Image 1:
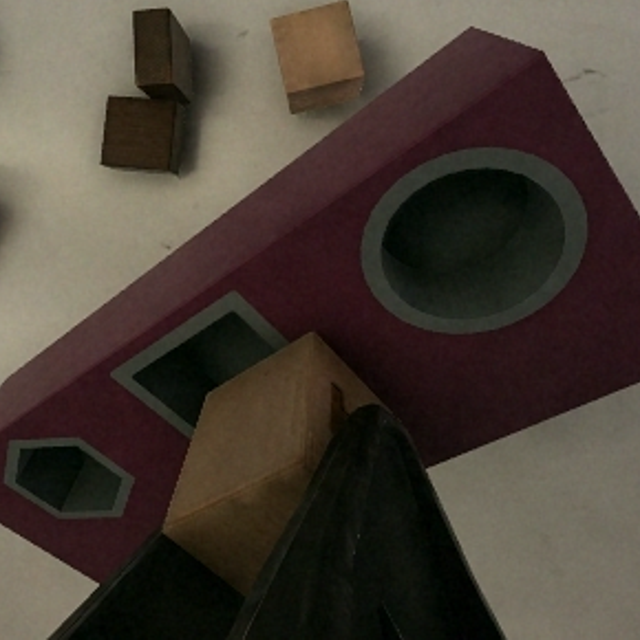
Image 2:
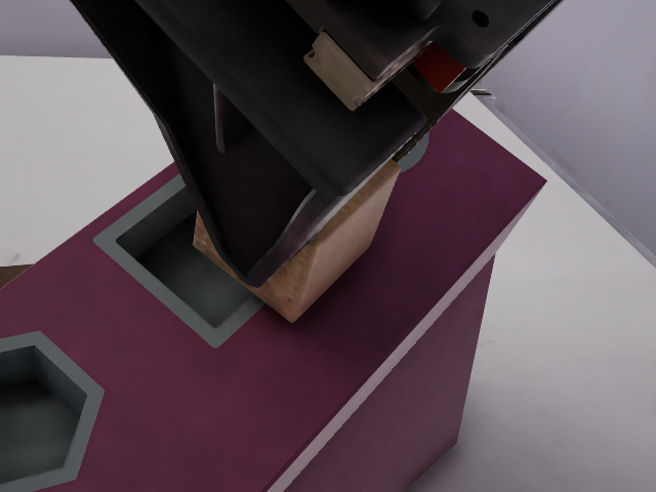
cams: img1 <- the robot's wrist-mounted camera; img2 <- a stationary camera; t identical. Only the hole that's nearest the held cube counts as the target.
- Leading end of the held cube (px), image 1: (302, 406)
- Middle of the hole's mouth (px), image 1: (228, 388)
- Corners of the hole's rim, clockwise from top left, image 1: (130, 376), (233, 309), (328, 400), (224, 453)
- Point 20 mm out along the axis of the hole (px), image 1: (209, 473)
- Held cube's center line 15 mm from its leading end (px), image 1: (296, 468)
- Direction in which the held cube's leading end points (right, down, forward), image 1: [0.12, -0.42, 0.90]
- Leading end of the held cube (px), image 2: (283, 246)
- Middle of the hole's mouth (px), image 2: (211, 244)
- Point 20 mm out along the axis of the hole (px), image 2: (224, 193)
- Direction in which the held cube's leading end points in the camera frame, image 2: [-0.19, 0.57, 0.80]
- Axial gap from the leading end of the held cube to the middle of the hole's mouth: 1.6 mm
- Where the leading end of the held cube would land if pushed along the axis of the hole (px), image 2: (281, 250)
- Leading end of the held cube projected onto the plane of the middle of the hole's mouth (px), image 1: (302, 400)

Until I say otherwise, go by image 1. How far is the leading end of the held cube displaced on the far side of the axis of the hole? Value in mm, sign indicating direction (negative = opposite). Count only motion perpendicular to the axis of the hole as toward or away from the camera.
0.5

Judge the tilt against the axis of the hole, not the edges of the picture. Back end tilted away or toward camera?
toward

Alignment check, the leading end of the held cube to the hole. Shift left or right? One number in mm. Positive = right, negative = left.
-16.5

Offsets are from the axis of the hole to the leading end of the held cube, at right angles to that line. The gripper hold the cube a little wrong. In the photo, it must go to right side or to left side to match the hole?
Left side

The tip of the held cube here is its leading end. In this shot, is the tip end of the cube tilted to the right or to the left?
It's tilted to the right.
